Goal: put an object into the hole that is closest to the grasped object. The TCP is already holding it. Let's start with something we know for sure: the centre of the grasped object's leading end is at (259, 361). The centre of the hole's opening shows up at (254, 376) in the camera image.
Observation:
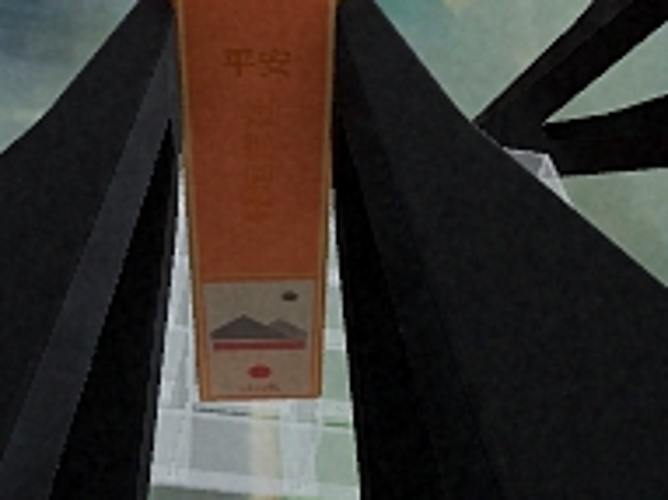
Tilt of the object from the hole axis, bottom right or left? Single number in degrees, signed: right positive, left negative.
9

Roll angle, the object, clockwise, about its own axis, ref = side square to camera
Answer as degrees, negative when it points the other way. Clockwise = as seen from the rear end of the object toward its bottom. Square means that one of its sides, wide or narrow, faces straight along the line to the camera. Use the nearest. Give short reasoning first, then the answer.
Across its bottom, its midline runs from (200, 363) to (319, 360)
Square to the camera, that would run from (200, 363) to (319, 359)
So it's rolled about 0°
Answer: 0

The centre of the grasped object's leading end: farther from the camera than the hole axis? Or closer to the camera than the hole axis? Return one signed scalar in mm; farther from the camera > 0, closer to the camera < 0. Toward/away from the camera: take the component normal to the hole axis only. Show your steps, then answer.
Bottom at (259, 361), hole at (254, 376)
Gap along the axis ≈ 5.2 mm
Pushed straight in, it lands at (252, 388)
Its miss has a component of 12.2 px closer to the camera
Scale that way ≈ 5.84 px/mm
Offset = 12.2 / 5.84 = 2.1 mm
Answer: -2.1

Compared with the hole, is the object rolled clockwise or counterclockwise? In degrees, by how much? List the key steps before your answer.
Across its bottom, its midline runs from (200, 363) to (319, 360)
Matched to the hole, that would run from (200, 363) to (319, 359)
So it's rolled about 1° clockwise
Answer: 1 degree clockwise

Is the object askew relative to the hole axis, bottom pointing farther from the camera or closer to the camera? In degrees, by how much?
17 degrees farther

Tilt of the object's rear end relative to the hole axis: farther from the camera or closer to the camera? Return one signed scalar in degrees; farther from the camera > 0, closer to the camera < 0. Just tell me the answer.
-17
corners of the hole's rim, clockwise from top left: (194, 331), (309, 345), (318, 424), (192, 409)
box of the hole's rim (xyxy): [192, 331, 318, 424]
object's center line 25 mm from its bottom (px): (258, 259)
